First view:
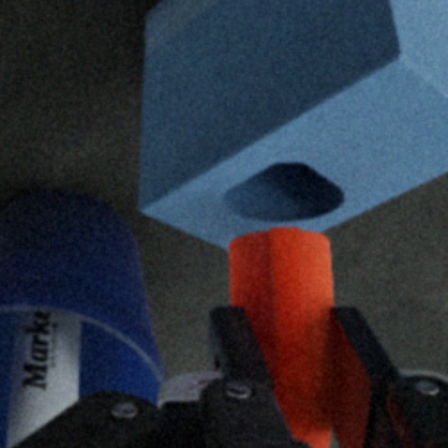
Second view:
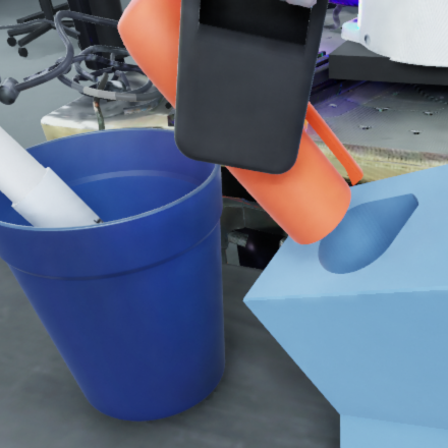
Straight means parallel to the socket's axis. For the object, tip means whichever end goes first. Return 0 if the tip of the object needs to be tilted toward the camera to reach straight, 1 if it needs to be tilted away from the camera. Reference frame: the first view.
1

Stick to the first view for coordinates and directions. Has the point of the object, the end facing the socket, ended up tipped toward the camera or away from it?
Toward the camera

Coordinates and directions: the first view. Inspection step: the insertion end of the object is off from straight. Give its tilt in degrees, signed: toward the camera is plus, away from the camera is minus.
6.9°

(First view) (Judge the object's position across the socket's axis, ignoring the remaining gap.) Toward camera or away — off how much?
4.0 mm away from the camera.

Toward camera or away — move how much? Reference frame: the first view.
4.0 mm toward the camera.

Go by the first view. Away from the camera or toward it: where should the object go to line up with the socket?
Toward it

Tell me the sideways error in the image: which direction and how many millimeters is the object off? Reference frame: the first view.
Left, 1.7 mm
